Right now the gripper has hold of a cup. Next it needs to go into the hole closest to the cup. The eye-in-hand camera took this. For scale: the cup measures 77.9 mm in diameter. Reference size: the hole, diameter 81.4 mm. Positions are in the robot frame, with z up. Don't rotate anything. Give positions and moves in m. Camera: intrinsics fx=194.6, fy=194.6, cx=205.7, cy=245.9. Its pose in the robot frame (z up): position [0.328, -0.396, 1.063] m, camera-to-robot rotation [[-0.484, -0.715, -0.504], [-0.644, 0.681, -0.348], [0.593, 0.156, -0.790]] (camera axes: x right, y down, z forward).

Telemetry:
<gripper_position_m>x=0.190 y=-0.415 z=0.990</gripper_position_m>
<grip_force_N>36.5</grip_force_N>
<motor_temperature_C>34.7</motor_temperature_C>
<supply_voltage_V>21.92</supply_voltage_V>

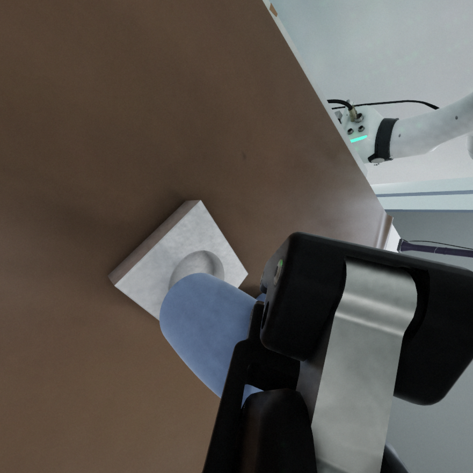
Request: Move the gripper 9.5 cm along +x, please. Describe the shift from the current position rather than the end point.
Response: x=0.095 y=0.000 z=0.000

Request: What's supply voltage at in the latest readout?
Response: 21.92 V
